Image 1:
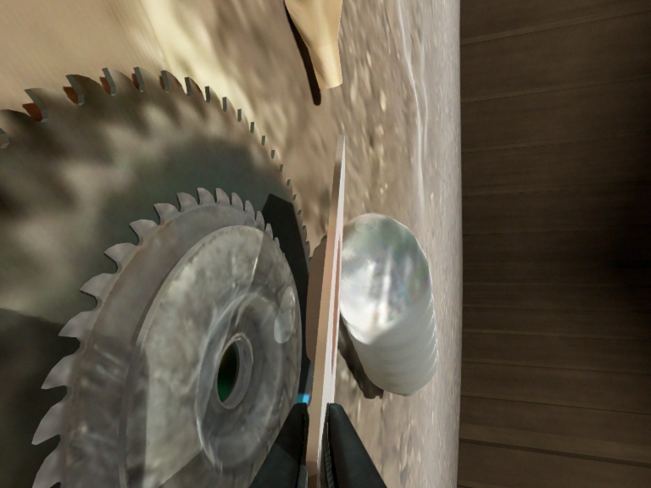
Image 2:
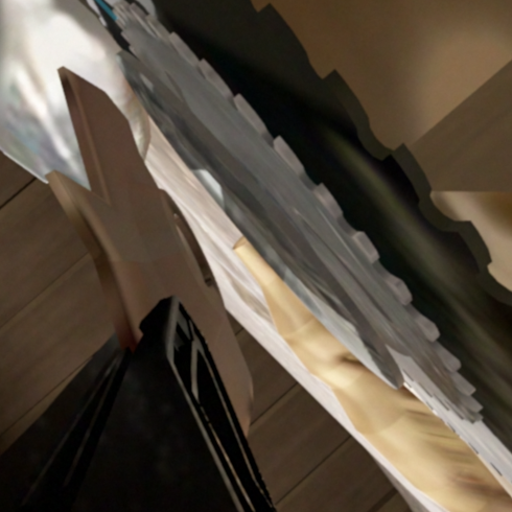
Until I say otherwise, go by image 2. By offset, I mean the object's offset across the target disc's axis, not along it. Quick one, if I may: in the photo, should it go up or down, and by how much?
Down, 6 mm
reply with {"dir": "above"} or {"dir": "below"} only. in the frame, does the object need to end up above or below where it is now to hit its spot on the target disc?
{"dir": "below"}
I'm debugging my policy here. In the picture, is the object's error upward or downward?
Upward
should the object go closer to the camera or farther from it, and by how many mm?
closer to the camera, 27 mm
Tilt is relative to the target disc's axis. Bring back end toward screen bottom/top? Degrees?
Toward screen bottom, 14°
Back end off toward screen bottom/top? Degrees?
Toward screen top, 14°
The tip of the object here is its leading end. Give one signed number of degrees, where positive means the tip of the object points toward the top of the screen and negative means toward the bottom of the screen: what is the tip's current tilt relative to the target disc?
-14
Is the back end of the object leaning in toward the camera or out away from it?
away
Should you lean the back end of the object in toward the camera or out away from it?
toward
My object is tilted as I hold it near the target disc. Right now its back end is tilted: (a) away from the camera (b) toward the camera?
a
